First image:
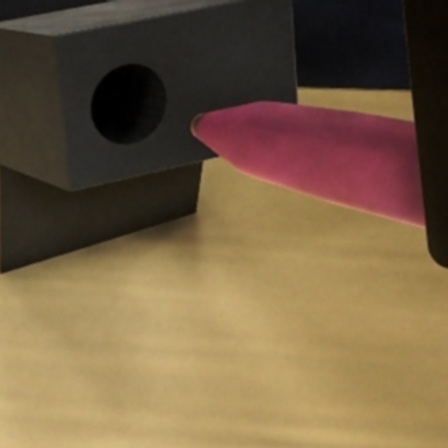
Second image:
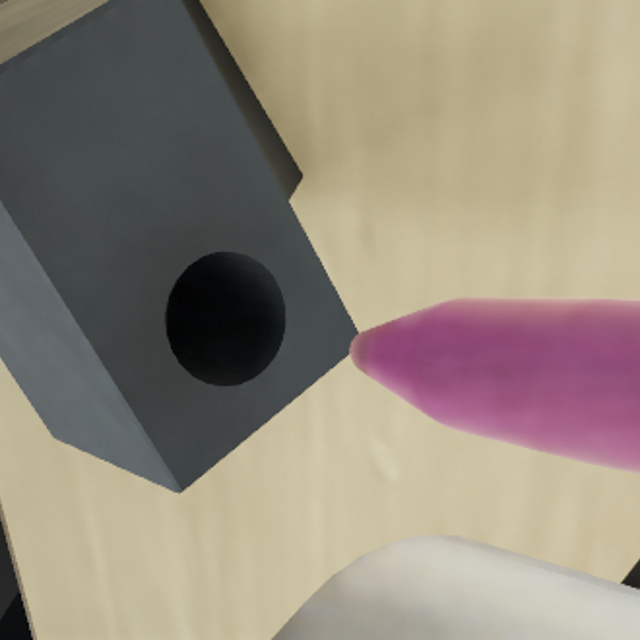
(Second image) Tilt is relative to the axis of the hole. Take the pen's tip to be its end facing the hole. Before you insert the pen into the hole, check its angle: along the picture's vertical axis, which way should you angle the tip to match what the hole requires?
Up
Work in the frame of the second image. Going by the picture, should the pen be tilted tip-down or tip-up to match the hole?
tip-up
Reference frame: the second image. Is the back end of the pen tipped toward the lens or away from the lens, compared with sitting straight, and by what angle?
Toward the lens, 2°
